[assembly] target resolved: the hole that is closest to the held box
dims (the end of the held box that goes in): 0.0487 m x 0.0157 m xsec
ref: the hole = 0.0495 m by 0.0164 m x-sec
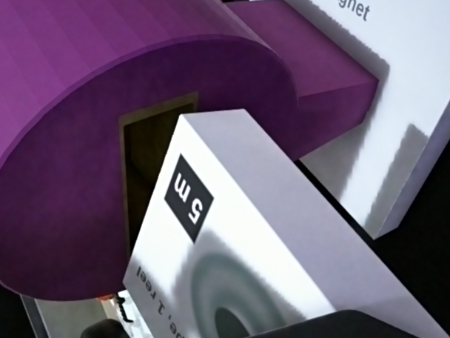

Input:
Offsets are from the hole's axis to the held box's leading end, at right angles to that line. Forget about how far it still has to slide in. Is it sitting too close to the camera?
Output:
Yes
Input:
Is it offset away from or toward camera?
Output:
Toward
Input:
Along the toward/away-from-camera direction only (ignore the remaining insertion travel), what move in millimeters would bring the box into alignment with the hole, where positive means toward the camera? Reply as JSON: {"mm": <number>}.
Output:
{"mm": -9}
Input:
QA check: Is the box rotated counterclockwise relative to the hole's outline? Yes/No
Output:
No
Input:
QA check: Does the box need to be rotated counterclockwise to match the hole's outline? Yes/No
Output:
Yes
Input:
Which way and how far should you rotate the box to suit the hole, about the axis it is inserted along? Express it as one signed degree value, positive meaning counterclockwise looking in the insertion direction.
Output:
+17°
